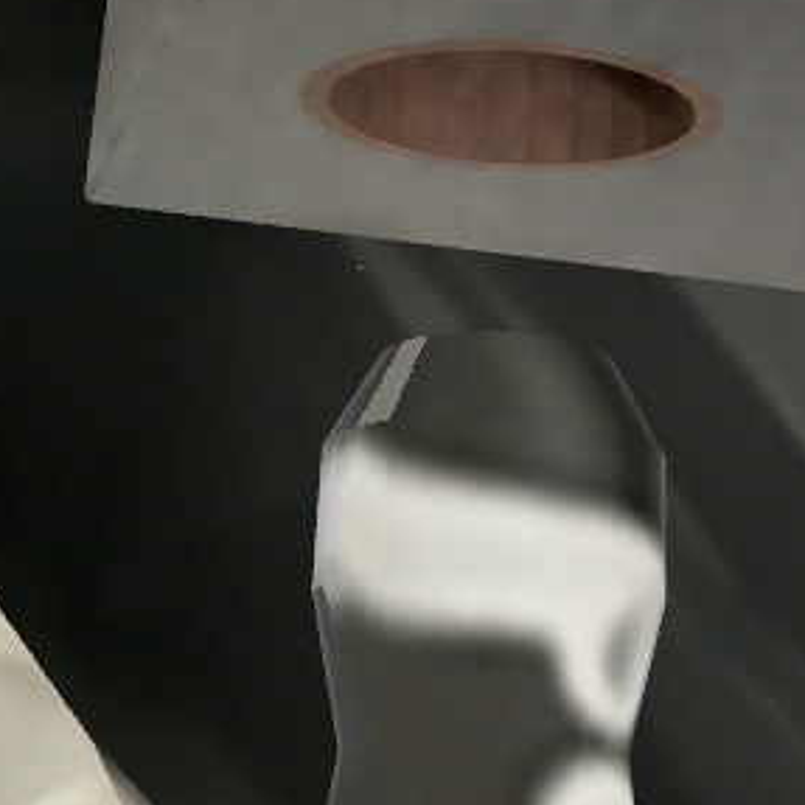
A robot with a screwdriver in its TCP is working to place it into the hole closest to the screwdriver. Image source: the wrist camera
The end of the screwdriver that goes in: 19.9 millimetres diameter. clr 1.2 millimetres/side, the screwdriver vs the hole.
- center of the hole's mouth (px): (512, 112)
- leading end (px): (497, 364)
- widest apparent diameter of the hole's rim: 371 px
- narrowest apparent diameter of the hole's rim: 113 px
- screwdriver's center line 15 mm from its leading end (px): (488, 620)
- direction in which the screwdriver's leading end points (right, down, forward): [0.01, -0.93, 0.37]
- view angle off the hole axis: 72 degrees
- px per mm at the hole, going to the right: 16.5
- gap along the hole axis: 15.1 mm
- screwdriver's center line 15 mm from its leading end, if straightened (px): (483, 623)
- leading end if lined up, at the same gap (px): (499, 357)
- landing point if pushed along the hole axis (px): (510, 123)

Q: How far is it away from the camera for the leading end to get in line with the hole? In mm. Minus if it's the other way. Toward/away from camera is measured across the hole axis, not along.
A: -2.2

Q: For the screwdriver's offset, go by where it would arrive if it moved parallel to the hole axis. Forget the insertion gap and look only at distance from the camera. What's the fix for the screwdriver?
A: Move it toward the camera.

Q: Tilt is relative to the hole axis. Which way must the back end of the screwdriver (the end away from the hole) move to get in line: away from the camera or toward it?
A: Away from the camera

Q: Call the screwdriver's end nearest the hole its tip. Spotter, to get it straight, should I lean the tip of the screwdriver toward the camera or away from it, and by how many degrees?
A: Toward the camera, 6°

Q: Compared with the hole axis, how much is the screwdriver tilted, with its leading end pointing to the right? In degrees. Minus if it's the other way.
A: -1

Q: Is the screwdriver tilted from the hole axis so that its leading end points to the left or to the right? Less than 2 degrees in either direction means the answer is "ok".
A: ok
